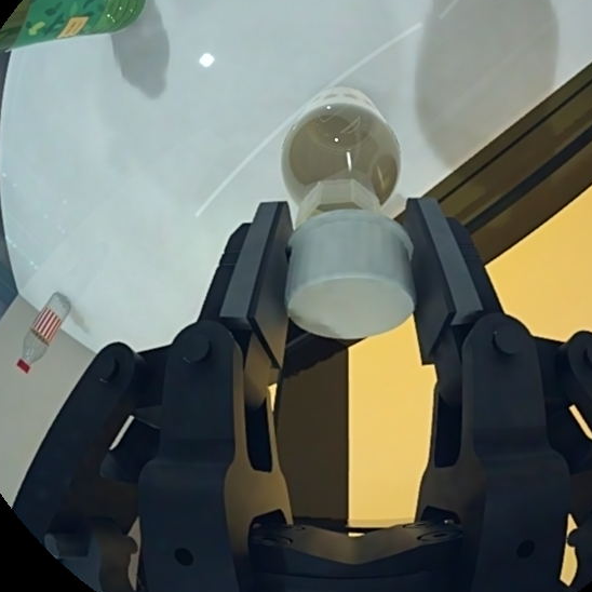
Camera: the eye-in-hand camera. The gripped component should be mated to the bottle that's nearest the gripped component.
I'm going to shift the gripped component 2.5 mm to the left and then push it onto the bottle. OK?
Not yet. Swing the gripped component's back end 11 degrees toward the viewer, pivoting on its leading end. Then make that move, and slide it straight on.
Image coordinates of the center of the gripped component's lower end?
(349, 258)
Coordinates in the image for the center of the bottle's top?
(339, 236)
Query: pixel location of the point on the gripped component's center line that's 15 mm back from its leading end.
(350, 309)
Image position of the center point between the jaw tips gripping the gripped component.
(348, 240)
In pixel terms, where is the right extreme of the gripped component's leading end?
(412, 257)
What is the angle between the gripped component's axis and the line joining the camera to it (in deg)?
50 degrees
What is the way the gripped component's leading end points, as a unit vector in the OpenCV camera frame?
[0.00, -0.78, 0.63]
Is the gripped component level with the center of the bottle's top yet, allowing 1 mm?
No
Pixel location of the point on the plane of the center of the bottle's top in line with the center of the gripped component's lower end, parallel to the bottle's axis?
(348, 236)
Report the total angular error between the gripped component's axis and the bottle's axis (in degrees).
11 degrees
